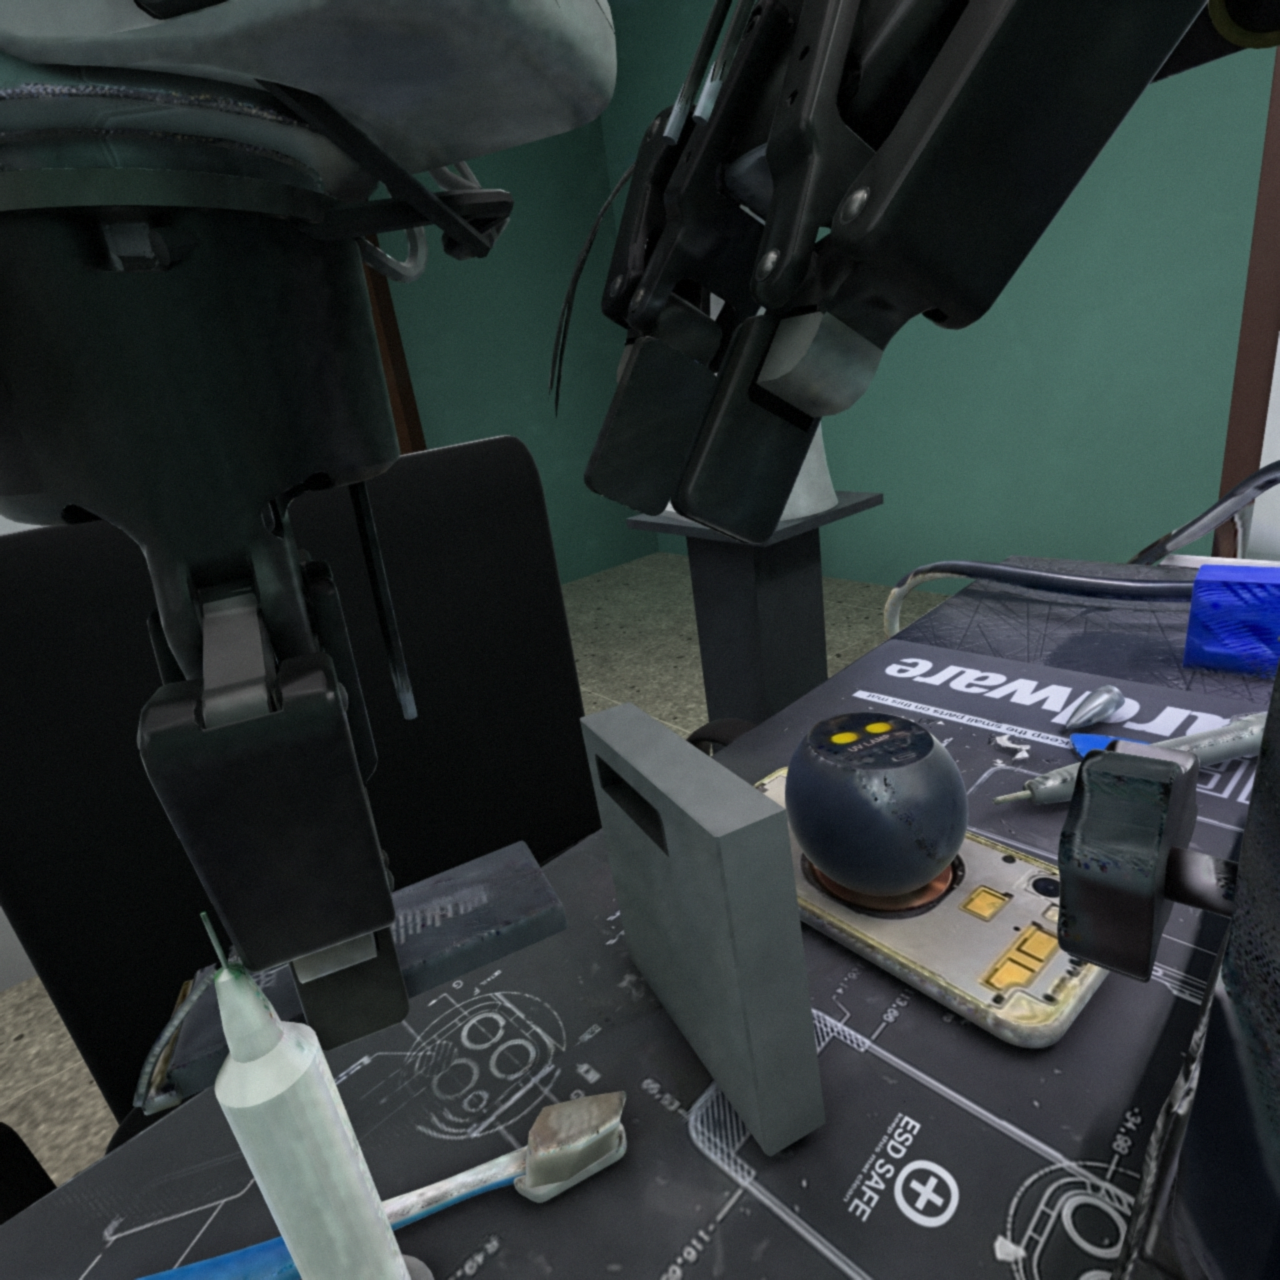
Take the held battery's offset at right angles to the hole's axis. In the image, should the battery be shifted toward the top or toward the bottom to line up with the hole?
Toward the top

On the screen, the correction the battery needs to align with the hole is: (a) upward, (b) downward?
(a) upward

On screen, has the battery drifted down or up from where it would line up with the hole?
Down

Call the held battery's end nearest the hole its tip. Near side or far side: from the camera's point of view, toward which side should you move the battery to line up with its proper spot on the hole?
Near side

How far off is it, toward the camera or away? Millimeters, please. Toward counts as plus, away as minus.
-15 mm
